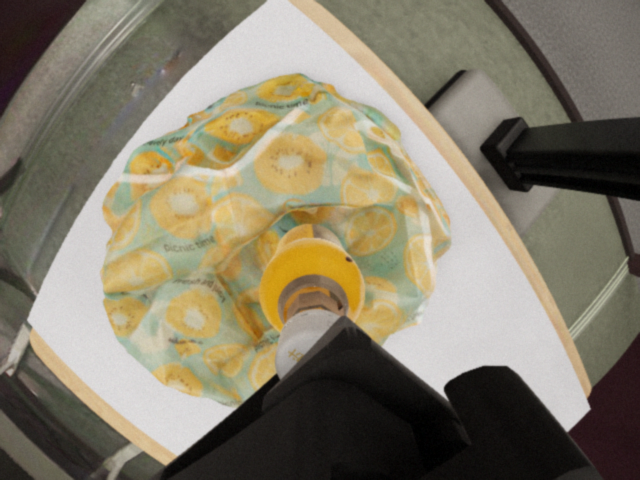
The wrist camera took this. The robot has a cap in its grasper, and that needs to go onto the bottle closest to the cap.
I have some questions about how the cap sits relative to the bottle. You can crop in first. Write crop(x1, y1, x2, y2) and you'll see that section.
crop(270, 290, 390, 410)
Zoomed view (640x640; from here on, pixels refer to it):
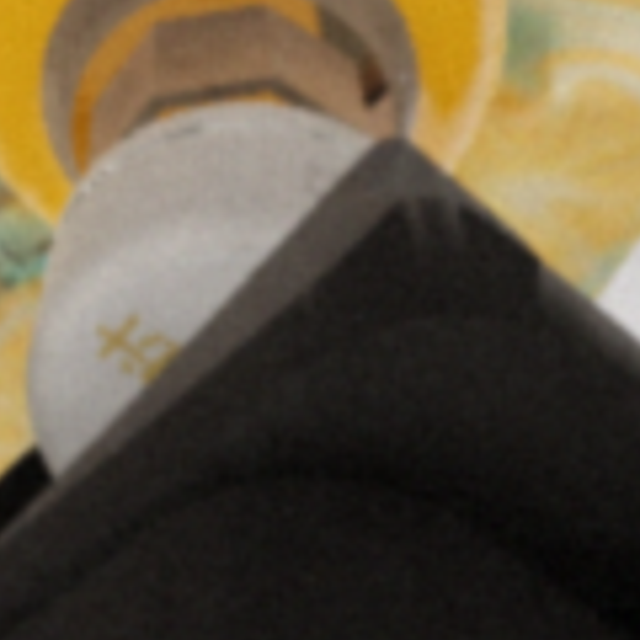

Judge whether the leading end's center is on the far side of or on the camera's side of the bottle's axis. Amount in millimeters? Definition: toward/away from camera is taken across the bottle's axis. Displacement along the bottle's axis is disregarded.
0.3 mm to the far side

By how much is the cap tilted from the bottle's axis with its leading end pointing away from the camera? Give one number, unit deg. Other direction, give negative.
2

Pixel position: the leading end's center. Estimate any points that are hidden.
(250, 281)

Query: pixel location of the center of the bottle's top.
(239, 214)

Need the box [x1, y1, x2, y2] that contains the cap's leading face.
[51, 101, 450, 443]

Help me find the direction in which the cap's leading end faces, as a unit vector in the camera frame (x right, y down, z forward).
[0.02, -0.18, 0.98]

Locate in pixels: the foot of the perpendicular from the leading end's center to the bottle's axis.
(243, 278)

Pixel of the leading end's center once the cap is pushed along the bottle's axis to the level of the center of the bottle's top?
(245, 217)

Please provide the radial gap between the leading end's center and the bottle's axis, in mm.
0.6
